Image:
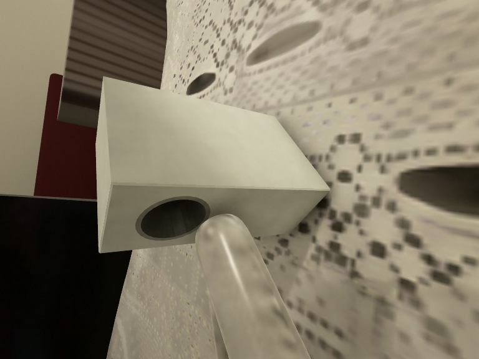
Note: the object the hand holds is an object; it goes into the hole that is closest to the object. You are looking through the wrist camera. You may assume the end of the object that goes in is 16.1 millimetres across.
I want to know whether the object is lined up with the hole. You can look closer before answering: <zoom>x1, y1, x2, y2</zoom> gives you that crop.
<zoom>60, 99, 320, 359</zoom>
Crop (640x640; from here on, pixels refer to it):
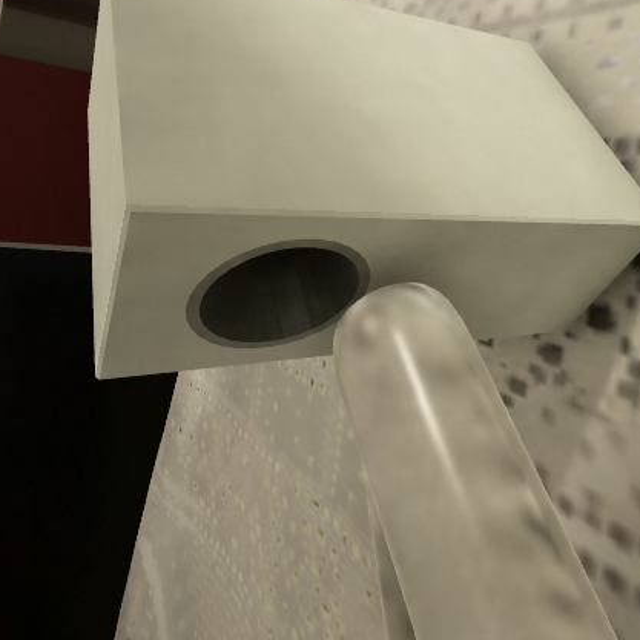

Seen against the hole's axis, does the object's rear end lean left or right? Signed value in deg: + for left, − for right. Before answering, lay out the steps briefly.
Leading end at (385, 307)
30 mm back along its center line: (489, 574)
If it were straight, that would be at (483, 576)
The difference has a component of 7.4 px right
At about 10.87 px/mm, that's 7.4 / 10.87 = 0.7 mm
Its rear end leans asin(0.7 / 30) = 1° that way, so its leading end points left
Final answer: -1

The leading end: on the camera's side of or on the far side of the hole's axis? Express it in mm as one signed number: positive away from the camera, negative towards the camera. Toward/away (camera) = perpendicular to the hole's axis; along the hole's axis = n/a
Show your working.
Leading end at (385, 307), hole at (283, 298)
Gap along the axis ≈ 3.4 mm
Pushed straight in, it lands at (376, 285)
Its miss has a component of 17.2 px away from the camera
Scale that way ≈ 4.48 px/mm
Offset = 17.2 / 4.48 = 3.8 mm
Final answer: 3.8

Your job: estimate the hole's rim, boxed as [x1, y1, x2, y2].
[199, 247, 359, 342]

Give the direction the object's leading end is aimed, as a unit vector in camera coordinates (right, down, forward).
[-0.38, -0.73, 0.57]
